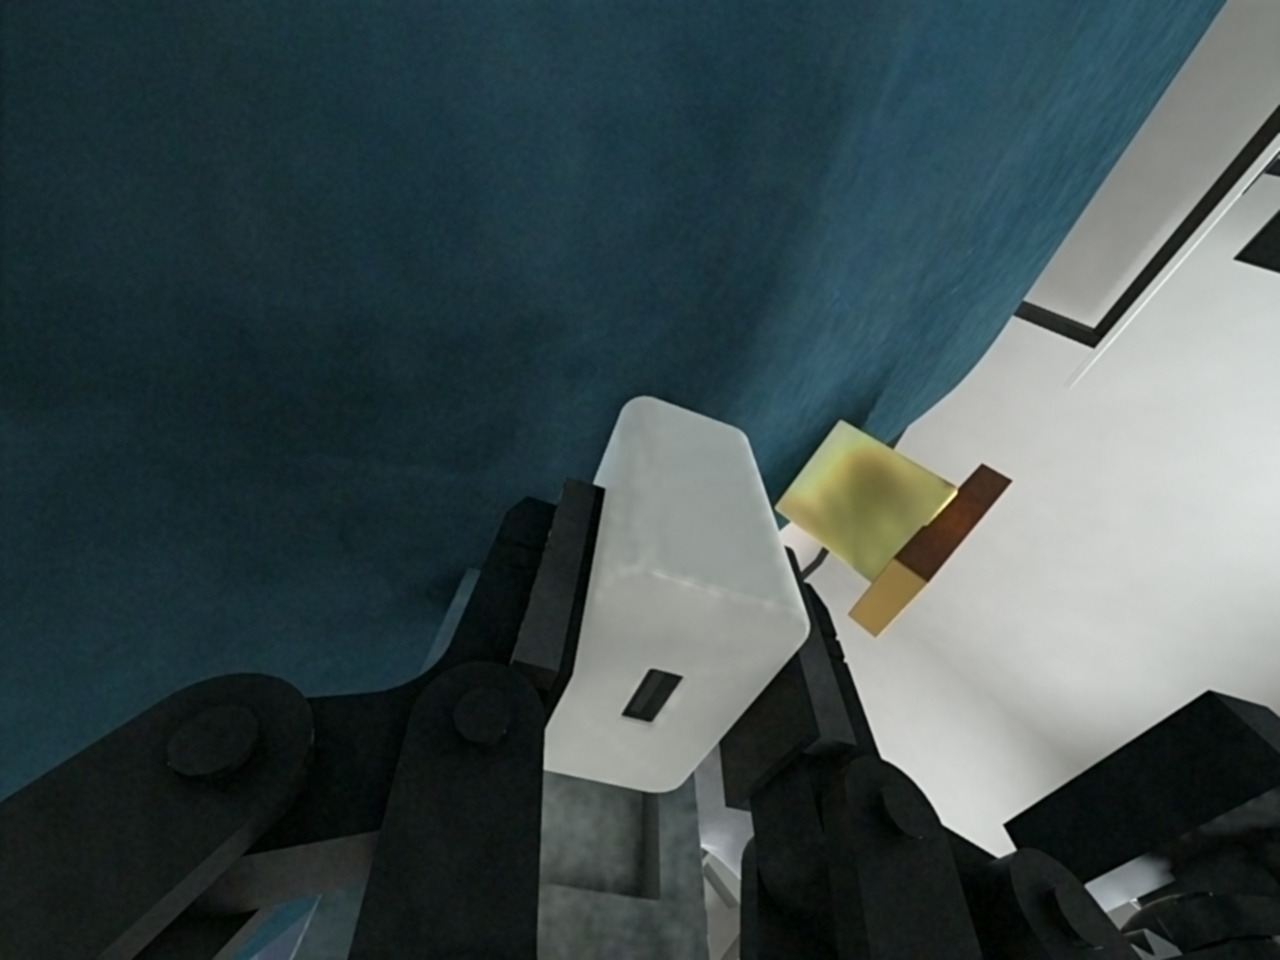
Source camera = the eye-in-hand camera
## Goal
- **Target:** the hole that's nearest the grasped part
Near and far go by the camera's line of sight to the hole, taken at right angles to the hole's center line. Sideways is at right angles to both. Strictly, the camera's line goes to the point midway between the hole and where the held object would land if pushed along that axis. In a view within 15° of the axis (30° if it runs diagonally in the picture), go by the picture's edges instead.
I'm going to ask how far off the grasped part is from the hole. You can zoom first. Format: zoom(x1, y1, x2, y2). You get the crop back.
zoom(230, 310, 880, 960)
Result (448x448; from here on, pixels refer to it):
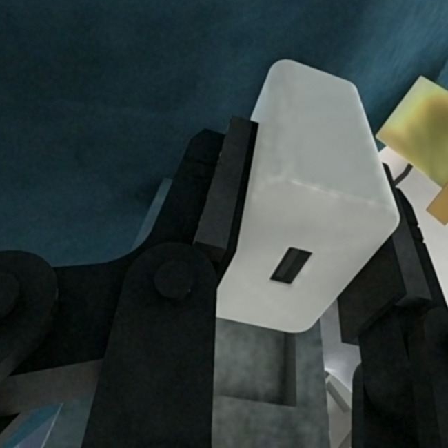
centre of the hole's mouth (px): (248, 297)
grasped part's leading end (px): (260, 241)
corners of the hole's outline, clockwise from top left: (215, 220), (293, 239), (296, 407), (177, 388)
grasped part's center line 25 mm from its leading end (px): (289, 187)
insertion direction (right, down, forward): [-0.34, 0.80, 0.50]
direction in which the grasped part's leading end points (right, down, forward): [-0.35, 0.78, 0.52]
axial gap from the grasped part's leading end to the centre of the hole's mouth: 19.2 mm
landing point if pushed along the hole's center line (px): (242, 275)
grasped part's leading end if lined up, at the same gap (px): (267, 262)
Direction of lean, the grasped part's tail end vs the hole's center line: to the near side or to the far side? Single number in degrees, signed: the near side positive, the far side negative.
1
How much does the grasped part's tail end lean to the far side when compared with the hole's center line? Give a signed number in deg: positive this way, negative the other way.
-1
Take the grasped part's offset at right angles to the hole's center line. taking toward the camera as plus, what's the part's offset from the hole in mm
-5.3 mm
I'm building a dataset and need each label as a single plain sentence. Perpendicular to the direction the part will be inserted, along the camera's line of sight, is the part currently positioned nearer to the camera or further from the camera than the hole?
It is positioned further from the camera.
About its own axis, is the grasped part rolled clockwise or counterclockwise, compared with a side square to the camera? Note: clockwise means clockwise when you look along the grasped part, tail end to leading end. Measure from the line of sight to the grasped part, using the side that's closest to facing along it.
counterclockwise
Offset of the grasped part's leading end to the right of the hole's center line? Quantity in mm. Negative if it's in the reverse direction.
-5.1
